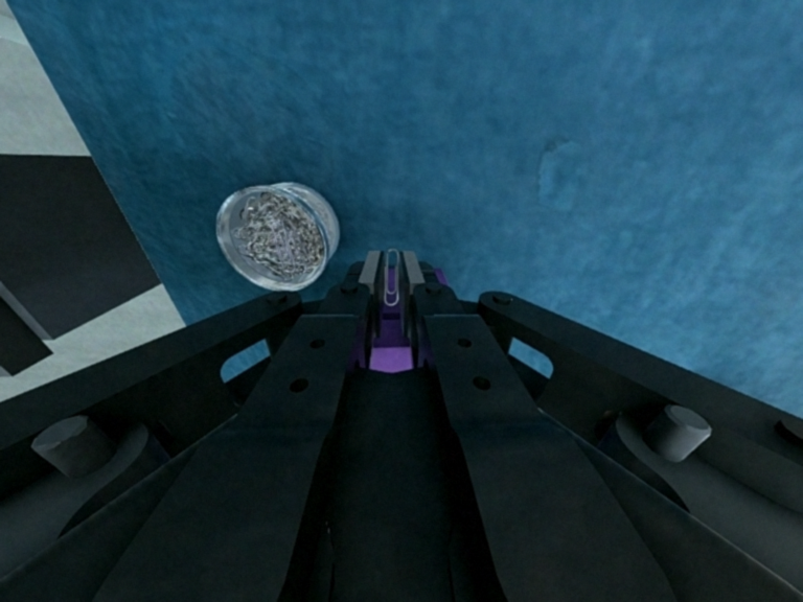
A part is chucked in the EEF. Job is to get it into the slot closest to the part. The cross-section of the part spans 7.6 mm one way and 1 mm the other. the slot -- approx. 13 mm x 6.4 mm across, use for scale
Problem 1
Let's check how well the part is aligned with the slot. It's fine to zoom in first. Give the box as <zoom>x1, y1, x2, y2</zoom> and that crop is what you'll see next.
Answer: <zoom>330, 230, 440, 340</zoom>
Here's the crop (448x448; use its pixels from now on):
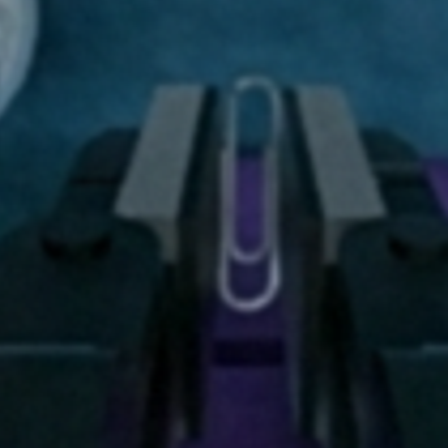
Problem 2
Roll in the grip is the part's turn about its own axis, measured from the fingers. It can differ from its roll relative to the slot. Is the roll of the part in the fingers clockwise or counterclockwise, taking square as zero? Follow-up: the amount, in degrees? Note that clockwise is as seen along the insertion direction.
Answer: Hard to tell from this view: somewhere between 5° counterclockwise and 36° counterclockwise. A closer look or another angle would help.
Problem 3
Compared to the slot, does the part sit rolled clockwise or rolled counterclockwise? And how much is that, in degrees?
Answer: Unclear from this view: somewhere between 4° counterclockwise and 35° counterclockwise. A closer look or another angle would help.
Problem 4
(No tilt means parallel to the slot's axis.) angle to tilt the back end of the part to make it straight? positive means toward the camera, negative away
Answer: +9°
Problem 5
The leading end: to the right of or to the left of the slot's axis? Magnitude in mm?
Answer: Right, 1.9 mm
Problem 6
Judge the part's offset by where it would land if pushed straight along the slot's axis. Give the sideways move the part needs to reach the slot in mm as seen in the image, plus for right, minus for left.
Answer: -1.9 mm
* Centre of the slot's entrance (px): (235, 352)
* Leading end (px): (248, 308)
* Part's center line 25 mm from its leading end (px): (249, 109)
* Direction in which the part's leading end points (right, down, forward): [-0.02, 0.93, 0.36]
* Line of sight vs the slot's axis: 56°
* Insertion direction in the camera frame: [0.00, 0.87, 0.50]
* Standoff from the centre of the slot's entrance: 6.4 mm
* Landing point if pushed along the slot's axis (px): (249, 351)
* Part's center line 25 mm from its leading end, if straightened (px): (244, 118)
